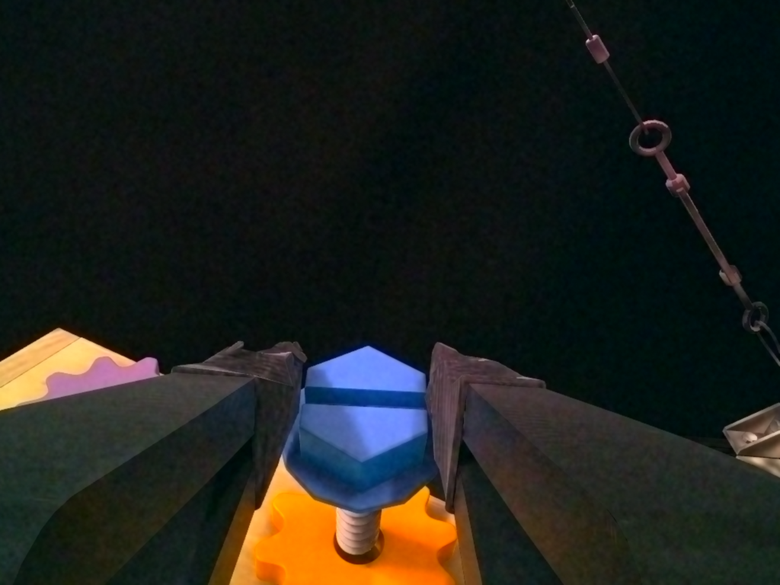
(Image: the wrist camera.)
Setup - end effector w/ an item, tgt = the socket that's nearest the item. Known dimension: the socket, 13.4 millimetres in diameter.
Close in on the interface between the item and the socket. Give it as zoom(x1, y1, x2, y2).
zoom(290, 315, 560, 585)
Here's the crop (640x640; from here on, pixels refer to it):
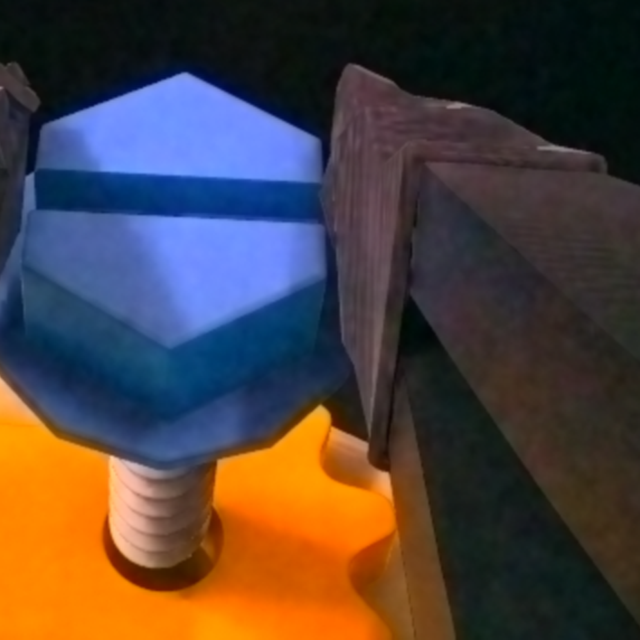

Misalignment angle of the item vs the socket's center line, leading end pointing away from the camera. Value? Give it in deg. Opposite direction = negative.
10

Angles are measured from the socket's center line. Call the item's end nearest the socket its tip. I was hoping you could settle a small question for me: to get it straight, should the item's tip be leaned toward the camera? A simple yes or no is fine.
Yes

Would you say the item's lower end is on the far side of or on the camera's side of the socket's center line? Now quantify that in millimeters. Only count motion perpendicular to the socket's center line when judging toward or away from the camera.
0 mm

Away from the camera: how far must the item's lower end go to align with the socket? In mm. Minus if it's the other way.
0

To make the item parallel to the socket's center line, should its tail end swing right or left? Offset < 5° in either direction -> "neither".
neither
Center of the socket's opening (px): (163, 534)
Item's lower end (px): (160, 516)
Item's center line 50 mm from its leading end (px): (175, 257)
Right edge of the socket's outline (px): (223, 540)
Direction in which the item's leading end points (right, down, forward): [-0.06, 0.73, 0.68]
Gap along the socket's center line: 4 mm
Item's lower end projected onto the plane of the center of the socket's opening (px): (158, 536)
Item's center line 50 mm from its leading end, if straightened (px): (197, 185)
